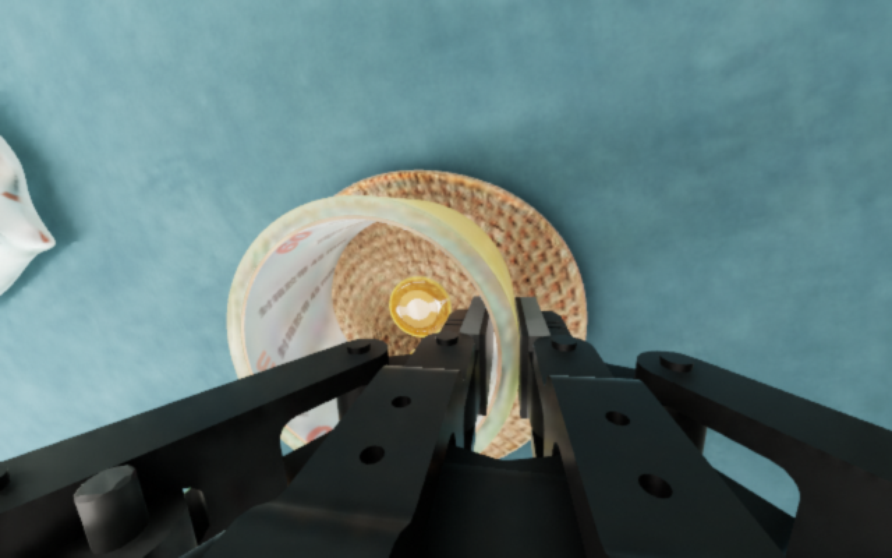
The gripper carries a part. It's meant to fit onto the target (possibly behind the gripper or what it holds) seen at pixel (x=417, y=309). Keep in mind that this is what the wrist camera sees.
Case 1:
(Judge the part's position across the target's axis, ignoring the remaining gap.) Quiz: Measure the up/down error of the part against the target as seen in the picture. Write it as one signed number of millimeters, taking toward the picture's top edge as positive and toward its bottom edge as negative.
+5 mm
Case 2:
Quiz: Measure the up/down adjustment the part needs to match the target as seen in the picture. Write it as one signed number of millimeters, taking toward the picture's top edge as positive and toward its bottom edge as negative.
-5 mm
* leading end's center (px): [412, 302]
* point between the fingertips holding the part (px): [503, 331]
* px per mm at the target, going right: 2.1
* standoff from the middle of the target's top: 6 mm
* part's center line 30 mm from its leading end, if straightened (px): [389, 326]
